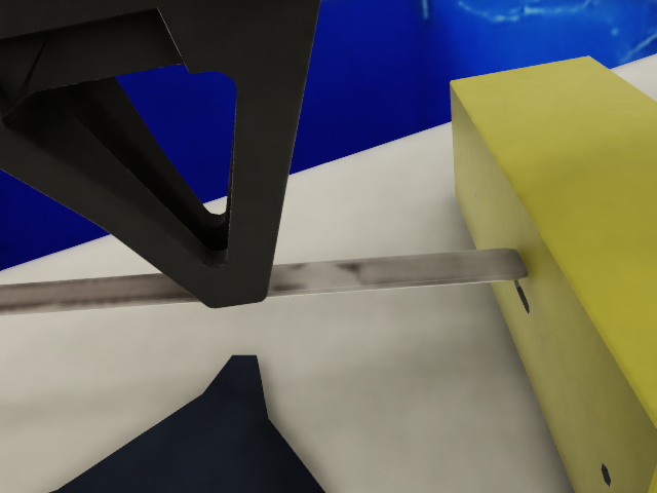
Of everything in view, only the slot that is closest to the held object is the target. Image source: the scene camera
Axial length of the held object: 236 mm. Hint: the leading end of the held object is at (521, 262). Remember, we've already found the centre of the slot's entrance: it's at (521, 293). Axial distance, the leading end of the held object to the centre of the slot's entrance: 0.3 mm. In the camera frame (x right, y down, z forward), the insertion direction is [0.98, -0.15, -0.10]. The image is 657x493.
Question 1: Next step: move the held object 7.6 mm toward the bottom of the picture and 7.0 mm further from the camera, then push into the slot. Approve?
No. Swing the held object's tail end 4 deg toward the bottom of the picture and 4 deg further from the camera, pivoting on its leading end. Then make that move, and slide it straight in.
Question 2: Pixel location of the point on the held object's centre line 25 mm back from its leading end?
(418, 270)
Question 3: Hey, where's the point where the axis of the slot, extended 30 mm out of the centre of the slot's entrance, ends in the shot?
(403, 309)
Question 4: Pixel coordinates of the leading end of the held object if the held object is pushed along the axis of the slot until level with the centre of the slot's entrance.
(522, 262)
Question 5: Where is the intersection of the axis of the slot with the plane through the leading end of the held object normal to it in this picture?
(519, 293)
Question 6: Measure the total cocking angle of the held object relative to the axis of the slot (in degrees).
5
